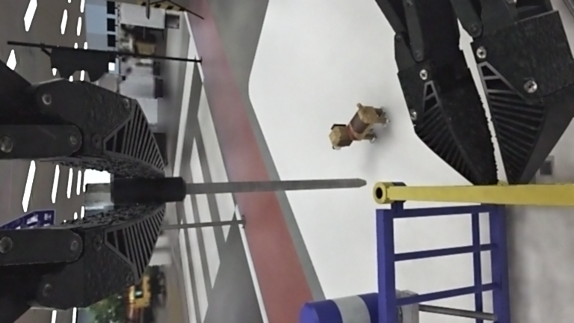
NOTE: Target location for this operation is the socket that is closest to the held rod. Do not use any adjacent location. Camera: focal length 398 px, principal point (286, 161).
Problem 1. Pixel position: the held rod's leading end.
(365, 182)
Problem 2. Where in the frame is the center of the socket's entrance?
(379, 193)
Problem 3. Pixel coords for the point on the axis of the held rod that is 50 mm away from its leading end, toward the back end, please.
(291, 185)
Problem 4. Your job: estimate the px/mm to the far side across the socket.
1.0
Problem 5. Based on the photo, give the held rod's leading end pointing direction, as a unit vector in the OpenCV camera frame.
[0.92, -0.01, 0.39]
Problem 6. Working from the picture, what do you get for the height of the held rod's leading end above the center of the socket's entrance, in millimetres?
9 mm
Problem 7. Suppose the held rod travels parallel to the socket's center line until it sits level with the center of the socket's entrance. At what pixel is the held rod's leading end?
(377, 182)
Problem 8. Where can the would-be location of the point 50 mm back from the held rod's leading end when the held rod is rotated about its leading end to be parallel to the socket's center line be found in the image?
(291, 184)
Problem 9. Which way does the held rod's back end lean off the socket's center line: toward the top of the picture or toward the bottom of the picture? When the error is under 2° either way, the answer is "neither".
neither
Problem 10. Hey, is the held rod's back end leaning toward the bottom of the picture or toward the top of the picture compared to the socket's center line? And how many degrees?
down, 1°
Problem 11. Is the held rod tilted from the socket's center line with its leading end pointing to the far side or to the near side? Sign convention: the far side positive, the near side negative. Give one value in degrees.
-1
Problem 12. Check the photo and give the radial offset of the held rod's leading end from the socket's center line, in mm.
7 mm
